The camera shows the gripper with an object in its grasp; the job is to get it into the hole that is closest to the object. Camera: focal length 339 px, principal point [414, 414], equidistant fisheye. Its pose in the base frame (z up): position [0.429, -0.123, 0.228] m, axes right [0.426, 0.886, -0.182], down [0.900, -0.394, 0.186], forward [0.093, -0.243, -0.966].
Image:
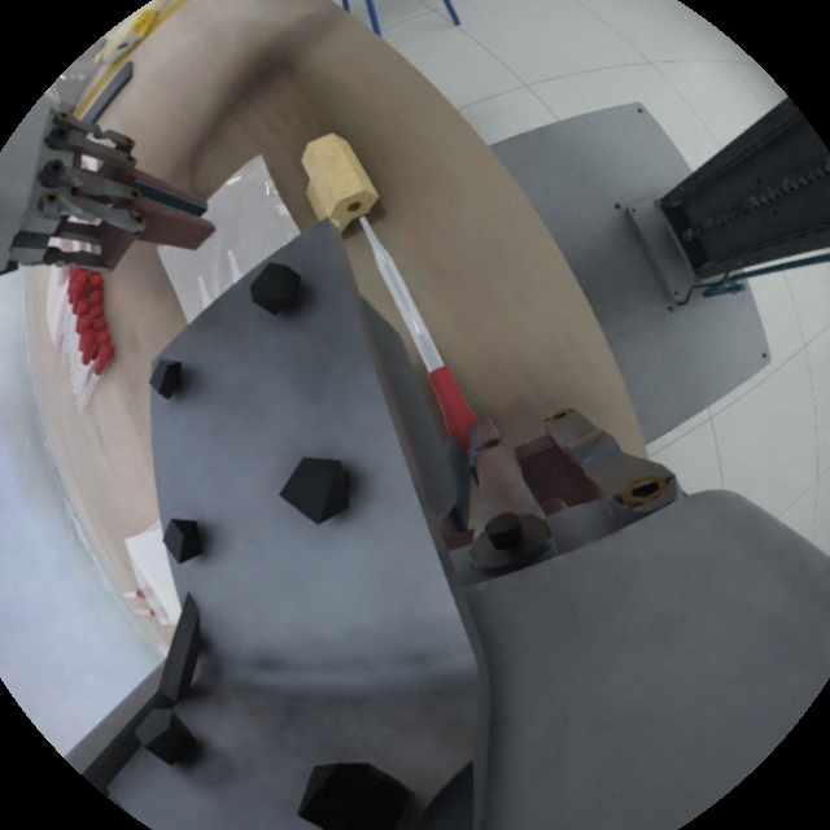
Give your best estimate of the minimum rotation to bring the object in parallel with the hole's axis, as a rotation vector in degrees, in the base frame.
[0, -1, 0]

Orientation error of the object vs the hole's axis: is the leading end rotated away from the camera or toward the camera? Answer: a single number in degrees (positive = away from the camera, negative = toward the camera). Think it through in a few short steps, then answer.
If it were straight, the object would be seen about 61° from end-on
It's seen about 62° from end-on
Its rear end leans 62 - 61 = 1° away from the camera, so its leading end points toward the camera
So: -1

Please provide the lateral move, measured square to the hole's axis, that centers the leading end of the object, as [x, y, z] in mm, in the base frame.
[0.0, -0.5, 3.0]

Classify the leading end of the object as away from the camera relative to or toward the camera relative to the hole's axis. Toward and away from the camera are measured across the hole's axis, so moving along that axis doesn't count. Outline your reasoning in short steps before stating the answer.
Leading end at [362, 218], hole at [354, 207]
Gap along the axis ≈ 6.1 mm
Pushed straight in, it lands at [357, 208]
Its miss has a component of 3.0 px away from the camera
Scale that way ≈ 1.04 px/mm
Offset = 3.0 / 1.04 = 2.9 mm
So: Away

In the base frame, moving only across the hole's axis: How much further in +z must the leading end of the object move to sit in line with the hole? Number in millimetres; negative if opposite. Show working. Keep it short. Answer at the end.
Move right ≈ -0.9 mm, along [0.00, 0.99, -0.13]
Move away from the camera ≈ -2.9 mm, along [0.00, -0.13, -0.99]
z: -0.9 × -0.13 + -2.9 × -0.99 = 3.0 mm
So: 3.0

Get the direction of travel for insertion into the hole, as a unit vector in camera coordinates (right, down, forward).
[-0.43, -0.90, -0.09]

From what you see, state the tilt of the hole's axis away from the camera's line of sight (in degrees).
59

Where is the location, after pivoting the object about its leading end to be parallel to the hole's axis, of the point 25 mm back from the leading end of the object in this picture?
[384, 261]
